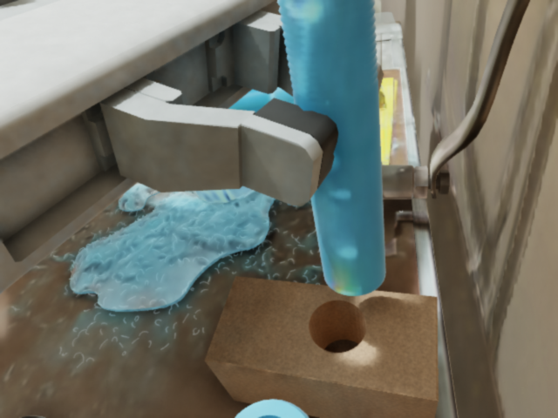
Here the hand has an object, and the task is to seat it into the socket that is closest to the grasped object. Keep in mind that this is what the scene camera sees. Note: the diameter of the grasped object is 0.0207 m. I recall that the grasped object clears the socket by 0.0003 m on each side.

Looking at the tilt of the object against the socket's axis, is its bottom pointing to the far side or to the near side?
Near side
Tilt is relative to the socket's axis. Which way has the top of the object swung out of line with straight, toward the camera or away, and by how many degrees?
Away from the camera, 8°
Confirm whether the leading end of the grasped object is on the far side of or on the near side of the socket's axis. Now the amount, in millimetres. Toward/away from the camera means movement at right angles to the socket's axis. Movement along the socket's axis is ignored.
5.9 mm to the far side
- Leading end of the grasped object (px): [354, 273]
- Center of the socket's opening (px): [337, 325]
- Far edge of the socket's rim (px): [334, 300]
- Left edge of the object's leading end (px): [324, 276]
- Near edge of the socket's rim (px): [340, 352]
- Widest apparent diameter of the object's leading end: 62 px
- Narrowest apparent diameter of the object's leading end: 45 px
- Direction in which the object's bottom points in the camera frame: [0.18, 0.78, 0.60]
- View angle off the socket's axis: 28°
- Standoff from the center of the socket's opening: 23.5 mm
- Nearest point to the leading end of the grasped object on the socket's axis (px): [330, 291]
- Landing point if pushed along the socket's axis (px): [358, 308]
